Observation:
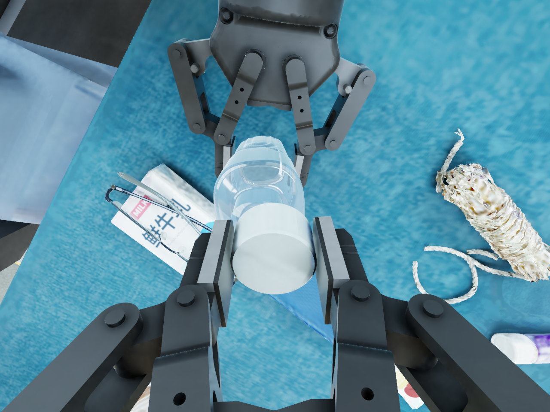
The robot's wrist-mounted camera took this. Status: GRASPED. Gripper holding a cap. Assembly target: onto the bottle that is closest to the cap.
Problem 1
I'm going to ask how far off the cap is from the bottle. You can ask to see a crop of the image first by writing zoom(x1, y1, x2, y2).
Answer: zoom(190, 150, 350, 310)
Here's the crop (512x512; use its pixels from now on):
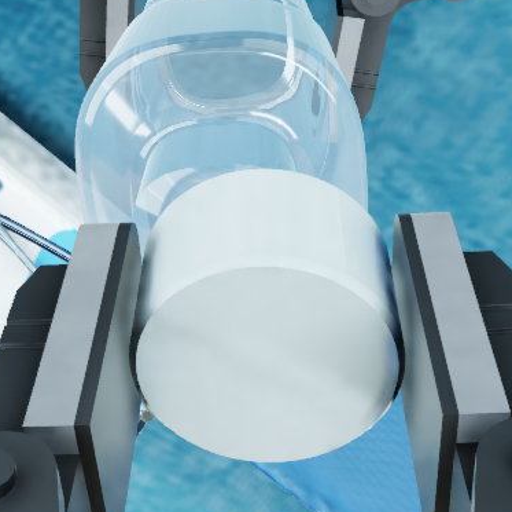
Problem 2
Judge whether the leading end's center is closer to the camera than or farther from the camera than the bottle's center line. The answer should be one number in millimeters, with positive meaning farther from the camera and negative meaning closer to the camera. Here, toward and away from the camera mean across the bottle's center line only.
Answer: 0
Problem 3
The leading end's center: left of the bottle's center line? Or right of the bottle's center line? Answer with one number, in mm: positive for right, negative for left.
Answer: +6
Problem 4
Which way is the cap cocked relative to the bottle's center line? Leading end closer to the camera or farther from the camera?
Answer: Closer
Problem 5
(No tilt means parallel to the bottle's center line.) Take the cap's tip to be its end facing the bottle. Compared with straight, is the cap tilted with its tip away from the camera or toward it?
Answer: It's tilted with its tip toward the camera.
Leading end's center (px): (267, 274)
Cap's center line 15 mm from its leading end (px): (266, 352)
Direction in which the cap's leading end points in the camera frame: [0.00, -0.56, 0.83]
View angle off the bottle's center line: 22°
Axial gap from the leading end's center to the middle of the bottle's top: 8 mm
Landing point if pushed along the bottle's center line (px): (265, 254)
